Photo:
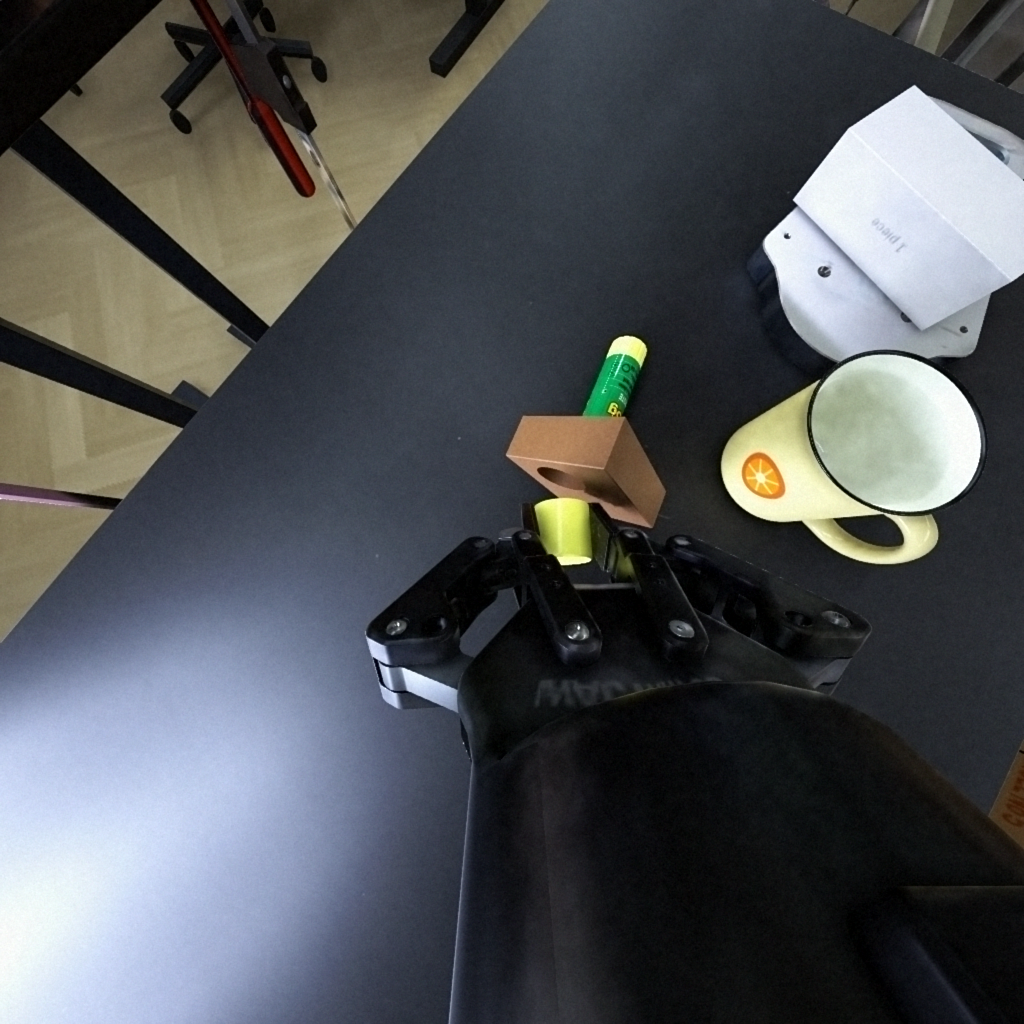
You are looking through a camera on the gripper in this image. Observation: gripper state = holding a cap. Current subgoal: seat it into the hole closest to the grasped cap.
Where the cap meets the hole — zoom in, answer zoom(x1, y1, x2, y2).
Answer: zoom(520, 420, 680, 580)
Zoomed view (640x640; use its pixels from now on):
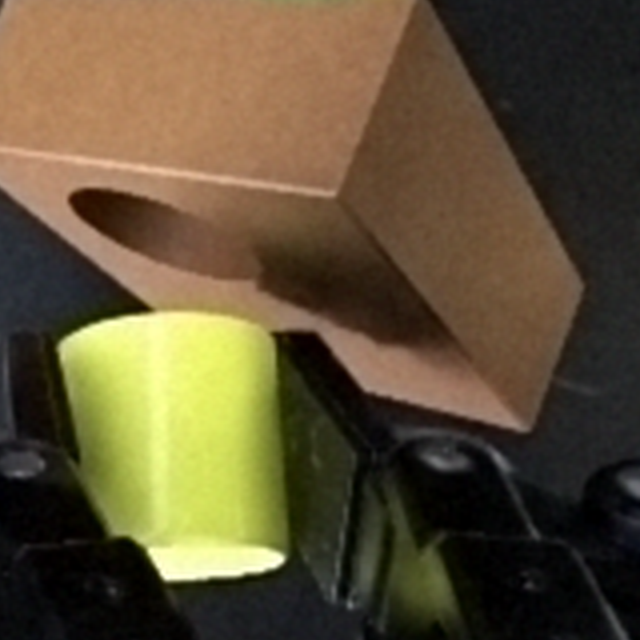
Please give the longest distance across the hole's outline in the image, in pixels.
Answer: 208
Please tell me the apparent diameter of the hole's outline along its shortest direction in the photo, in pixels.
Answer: 57
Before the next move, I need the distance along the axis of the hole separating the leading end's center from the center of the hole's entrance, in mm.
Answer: 19.0
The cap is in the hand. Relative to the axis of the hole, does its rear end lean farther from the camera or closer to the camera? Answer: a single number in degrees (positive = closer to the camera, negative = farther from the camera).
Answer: 10
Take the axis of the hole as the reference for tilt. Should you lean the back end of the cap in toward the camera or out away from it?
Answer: away
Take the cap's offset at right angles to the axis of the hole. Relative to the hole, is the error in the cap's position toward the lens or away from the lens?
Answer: Toward the lens
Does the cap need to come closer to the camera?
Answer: No.
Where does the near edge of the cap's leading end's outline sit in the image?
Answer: (173,312)
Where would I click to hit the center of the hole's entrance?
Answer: (163,236)
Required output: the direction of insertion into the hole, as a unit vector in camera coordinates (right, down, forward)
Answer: [0.39, -0.91, 0.11]
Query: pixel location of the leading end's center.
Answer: (163,350)
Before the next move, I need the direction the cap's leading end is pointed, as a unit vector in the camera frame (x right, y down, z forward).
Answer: [0.00, -0.95, 0.31]
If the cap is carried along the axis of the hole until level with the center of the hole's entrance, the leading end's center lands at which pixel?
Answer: (213,228)
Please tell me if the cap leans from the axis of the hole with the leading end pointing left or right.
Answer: Left
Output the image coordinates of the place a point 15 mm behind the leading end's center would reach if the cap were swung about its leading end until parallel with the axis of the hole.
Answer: (122,449)
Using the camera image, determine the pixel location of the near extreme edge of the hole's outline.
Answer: (173,207)
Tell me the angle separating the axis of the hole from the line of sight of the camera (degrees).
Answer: 74
